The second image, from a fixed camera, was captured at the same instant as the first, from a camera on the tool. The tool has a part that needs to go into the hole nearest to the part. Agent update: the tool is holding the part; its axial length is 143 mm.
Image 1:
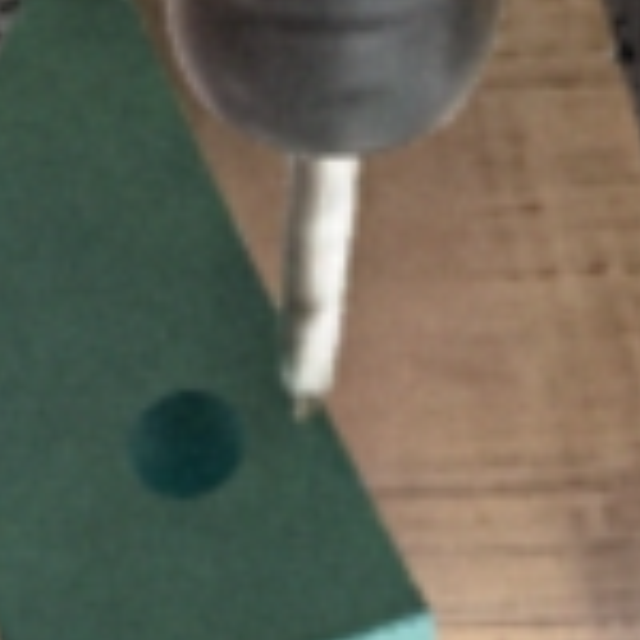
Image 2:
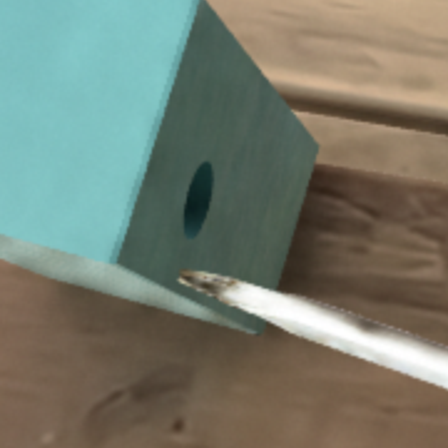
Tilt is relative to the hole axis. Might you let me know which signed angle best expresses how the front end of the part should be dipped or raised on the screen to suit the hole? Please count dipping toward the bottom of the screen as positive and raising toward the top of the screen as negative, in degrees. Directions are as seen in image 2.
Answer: +4°
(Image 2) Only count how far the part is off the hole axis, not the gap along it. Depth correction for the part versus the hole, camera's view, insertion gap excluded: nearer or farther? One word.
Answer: farther
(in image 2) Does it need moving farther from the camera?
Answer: Yes.
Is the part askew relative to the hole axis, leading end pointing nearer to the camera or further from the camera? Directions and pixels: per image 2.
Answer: further
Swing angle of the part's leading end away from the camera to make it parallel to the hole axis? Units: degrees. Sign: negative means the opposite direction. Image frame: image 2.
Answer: -4
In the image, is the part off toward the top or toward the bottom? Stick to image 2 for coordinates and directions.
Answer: Bottom
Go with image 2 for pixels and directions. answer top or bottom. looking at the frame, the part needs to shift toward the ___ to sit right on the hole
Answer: top
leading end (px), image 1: (302, 415)
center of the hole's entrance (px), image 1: (187, 443)
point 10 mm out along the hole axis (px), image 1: (174, 388)
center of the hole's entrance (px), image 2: (198, 200)
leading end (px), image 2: (179, 274)
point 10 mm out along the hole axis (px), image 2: (279, 222)
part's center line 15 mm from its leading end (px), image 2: (298, 316)
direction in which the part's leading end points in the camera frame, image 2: [-0.93, -0.31, 0.18]
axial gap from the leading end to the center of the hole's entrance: 0.0008 m
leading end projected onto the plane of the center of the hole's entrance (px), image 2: (172, 272)
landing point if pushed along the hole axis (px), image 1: (303, 420)
